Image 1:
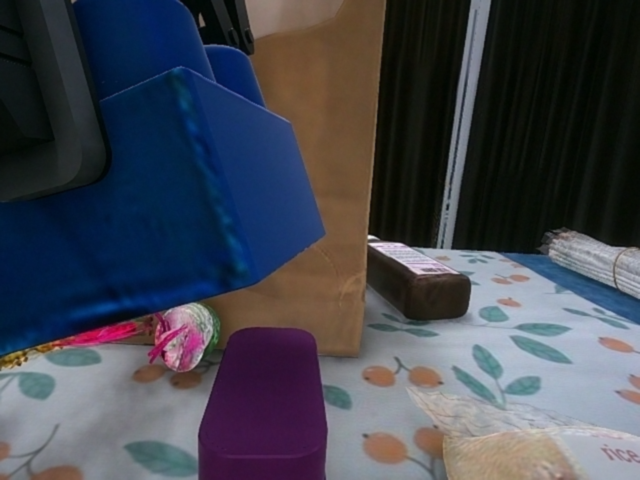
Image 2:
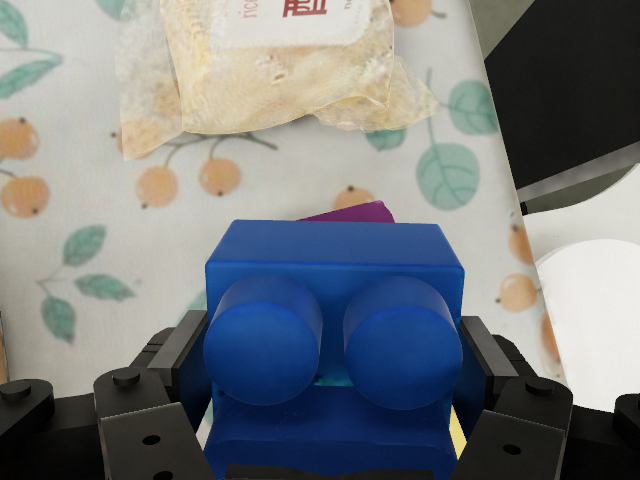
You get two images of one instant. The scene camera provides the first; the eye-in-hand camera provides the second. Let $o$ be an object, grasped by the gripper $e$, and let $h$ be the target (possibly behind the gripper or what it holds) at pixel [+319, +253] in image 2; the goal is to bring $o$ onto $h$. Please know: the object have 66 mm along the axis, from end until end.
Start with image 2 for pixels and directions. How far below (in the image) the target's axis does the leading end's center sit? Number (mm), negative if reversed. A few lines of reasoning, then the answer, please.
Leading end at [333, 316], target at [319, 253]
Gap along the axis ≈ 23.4 mm
Pushed straight on, it lands at [329, 311]
Its miss has a component of 58.2 px down in the image
Scale that way ≈ 2.81 px/mm
Offset = 58.2 / 2.81 = 20.7 mm
So: 20.7

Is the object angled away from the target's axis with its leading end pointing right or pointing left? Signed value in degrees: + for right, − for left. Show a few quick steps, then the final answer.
Leading end at [333, 316]
50 mm back along its center line: [330, 412]
If it were straight, that would be at [345, 332]
The difference has a component of 14.0 px left
At about 4.38 px/mm, that's 14.0 / 4.38 = 3.2 mm
Its upper end leans asin(3.2 / 50) = 4° that way, so its leading end points right
So: 4

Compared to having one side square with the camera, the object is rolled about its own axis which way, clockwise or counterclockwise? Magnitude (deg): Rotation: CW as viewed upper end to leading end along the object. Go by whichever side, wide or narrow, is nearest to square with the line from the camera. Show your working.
Across its leading end, its midline runs from [234, 313] to [433, 319]
Square to the camera, that would run from [234, 313] to [433, 319]
So it's rolled about 0°
So: 0°

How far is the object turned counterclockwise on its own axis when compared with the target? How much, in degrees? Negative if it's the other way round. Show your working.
Across its leading end, its midline runs from [234, 313] to [433, 319]
Matched to the target, that would run from [238, 336] to [431, 295]
So it's rolled about 15° clockwise
So: -15

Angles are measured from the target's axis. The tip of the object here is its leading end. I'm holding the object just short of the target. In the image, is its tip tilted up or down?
Up

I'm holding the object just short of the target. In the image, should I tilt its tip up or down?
Down

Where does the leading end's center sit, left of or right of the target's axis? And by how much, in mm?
right, 3.7 mm
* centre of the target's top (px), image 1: [269, 374]
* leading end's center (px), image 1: [188, 285]
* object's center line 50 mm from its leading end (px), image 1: [120, 89]
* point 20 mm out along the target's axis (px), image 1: [271, 302]
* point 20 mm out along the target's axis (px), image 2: [321, 251]
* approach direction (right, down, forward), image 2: [-0.03, 0.06, 1.00]
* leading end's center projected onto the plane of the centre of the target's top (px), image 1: [189, 369]
